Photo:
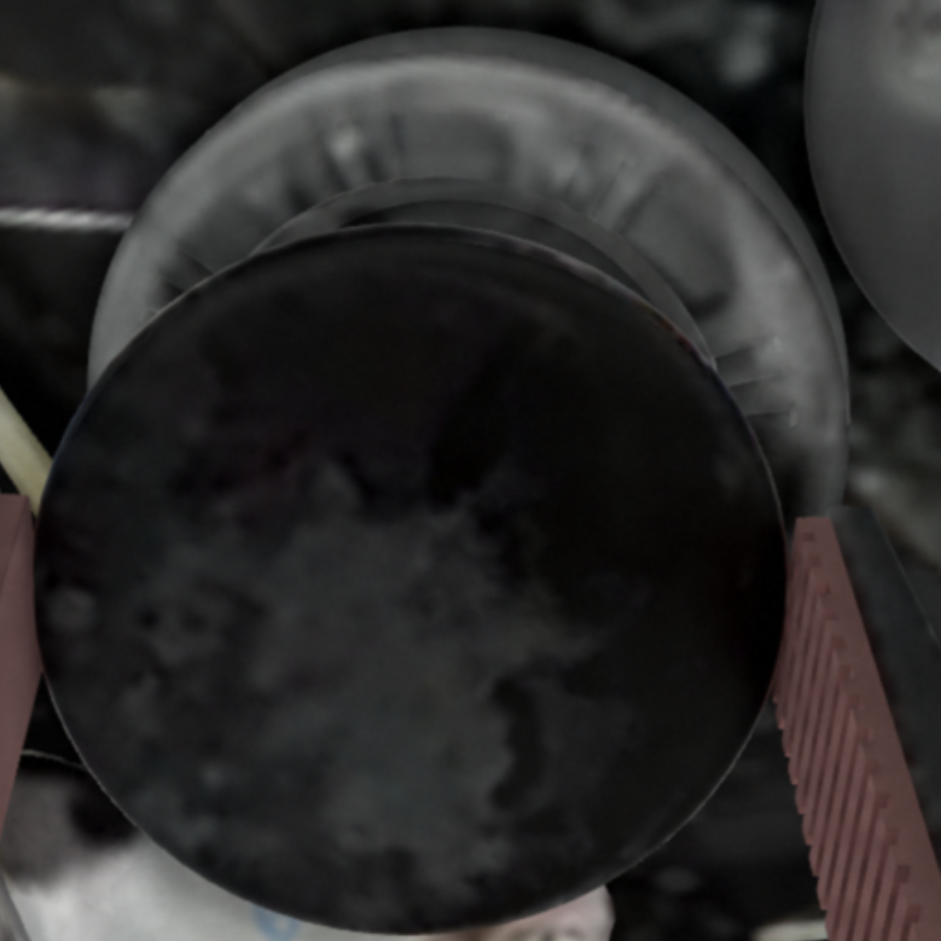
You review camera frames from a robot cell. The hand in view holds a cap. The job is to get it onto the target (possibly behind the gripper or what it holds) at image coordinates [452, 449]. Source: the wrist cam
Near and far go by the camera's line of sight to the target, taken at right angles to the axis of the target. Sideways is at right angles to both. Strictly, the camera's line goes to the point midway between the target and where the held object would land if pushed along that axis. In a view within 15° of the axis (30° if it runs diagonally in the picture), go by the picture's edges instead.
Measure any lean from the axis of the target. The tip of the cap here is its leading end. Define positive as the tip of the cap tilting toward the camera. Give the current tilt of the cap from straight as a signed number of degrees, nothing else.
-10
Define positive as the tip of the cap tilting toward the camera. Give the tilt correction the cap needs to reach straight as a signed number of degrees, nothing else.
10
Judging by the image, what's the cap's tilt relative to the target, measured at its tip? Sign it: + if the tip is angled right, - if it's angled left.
-8°
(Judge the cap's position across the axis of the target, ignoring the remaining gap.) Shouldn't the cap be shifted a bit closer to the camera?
Yes
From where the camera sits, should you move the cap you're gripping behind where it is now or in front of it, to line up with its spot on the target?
In front
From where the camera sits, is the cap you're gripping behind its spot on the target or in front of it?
Behind
